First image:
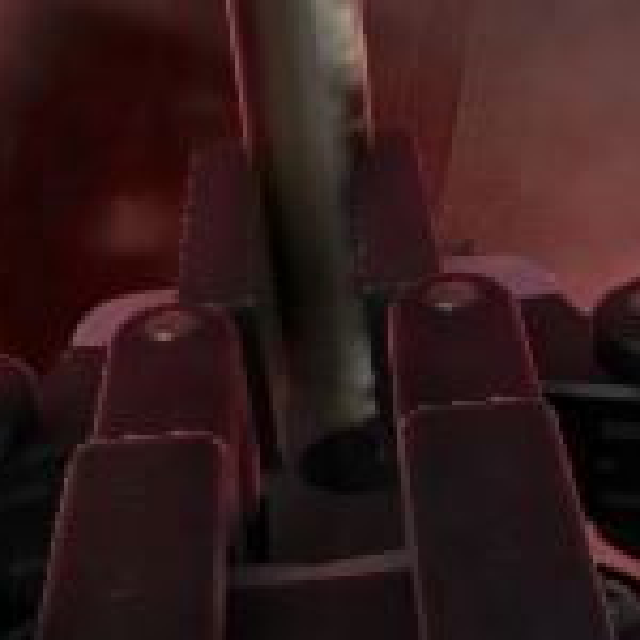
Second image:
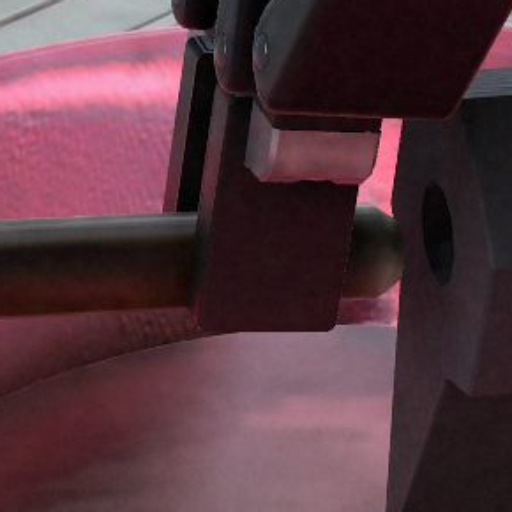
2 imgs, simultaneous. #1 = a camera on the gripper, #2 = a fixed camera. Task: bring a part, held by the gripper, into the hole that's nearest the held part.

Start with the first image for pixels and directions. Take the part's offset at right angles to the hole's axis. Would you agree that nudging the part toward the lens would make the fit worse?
No
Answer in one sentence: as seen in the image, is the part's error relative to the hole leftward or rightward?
Its error is leftward.
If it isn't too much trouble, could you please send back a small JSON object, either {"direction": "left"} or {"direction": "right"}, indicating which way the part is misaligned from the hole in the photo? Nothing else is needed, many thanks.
{"direction": "left"}
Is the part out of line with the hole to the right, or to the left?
left
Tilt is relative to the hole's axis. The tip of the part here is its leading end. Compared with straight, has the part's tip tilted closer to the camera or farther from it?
Farther from the camera.
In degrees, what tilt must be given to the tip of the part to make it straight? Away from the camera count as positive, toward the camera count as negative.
-4°
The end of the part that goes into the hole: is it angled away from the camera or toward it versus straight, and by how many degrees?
Away from the camera, 4°
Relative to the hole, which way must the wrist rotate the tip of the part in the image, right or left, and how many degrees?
Left, 2 degrees
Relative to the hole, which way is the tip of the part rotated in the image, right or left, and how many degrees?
Right, 2 degrees
